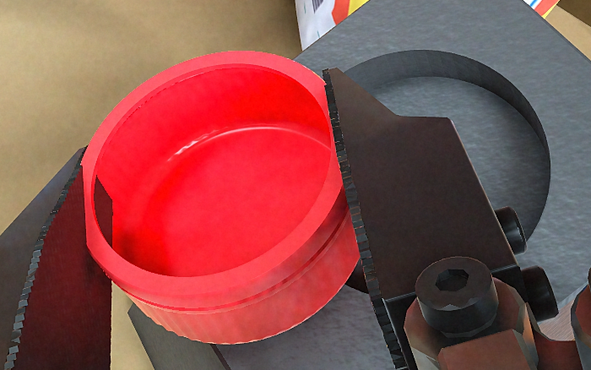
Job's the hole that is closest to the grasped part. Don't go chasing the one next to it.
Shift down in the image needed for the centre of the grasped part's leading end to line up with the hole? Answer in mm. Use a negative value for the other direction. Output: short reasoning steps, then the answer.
Leading end at (244, 226), hole at (409, 167)
Gap along the axis ≈ 18.5 mm
Pushed straight in, it lands at (279, 260)
Its miss has a component of 77.5 px down in the image
Scale that way ≈ 5.73 px/mm
Offset = 77.5 / 5.73 = 13.5 mm
So: -13.5
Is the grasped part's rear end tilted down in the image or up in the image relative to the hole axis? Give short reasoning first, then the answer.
Leading end at (244, 226)
10 mm back along its center line: (224, 191)
If it were straight, that would be at (222, 205)
The difference has a component of 13.5 px up in the image
At about 6.65 px/mm, that's 13.5 / 6.65 = 2.0 mm
Its rear end leans asin(2.0 / 10) = 12° that way, so its leading end points down in the image
So: up
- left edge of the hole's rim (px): (281, 184)
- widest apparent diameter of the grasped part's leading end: 256 px
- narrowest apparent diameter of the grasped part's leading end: 212 px
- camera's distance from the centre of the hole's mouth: 16.0 cm
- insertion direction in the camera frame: [0.34, 0.42, 0.84]
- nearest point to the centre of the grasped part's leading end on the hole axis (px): (389, 123)
